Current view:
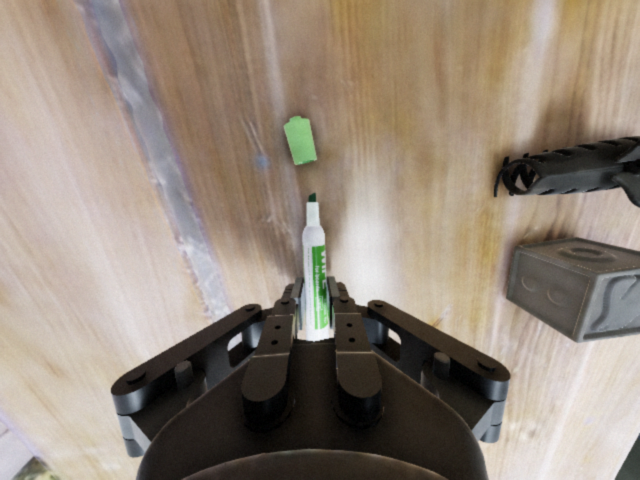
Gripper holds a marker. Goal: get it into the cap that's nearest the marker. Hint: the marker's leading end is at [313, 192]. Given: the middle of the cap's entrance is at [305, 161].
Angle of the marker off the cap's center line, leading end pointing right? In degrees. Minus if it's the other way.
12
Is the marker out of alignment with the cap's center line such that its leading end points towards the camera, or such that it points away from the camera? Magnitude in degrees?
Away, 6°
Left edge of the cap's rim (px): [296, 164]
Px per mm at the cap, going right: 1.5
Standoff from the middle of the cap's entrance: 2.1 cm
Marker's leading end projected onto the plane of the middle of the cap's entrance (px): [305, 161]
